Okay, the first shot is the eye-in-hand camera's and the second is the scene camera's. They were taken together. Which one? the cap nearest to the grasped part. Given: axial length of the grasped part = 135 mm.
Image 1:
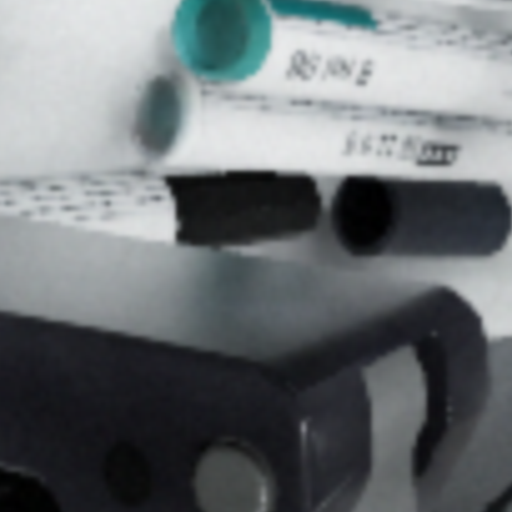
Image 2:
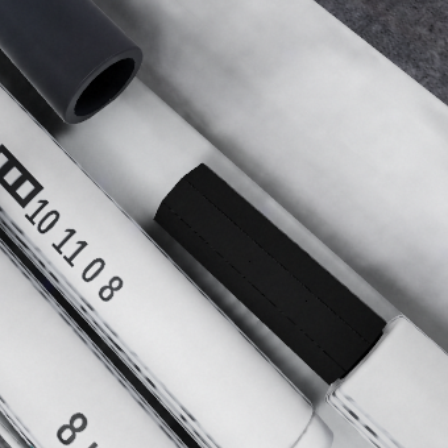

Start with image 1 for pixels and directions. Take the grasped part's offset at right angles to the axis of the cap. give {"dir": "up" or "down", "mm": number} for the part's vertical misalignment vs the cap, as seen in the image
{"dir": "up", "mm": 1}
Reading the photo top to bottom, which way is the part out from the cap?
Toward the top
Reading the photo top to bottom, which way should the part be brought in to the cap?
Toward the bottom
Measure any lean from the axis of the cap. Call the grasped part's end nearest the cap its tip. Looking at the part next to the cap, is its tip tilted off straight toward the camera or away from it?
Its tip is tilted off away from the camera.
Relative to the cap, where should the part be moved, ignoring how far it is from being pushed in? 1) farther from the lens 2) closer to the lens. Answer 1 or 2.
1
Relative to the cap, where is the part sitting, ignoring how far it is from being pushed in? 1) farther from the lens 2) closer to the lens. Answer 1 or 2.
2
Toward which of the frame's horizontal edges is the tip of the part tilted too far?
Toward the top edge
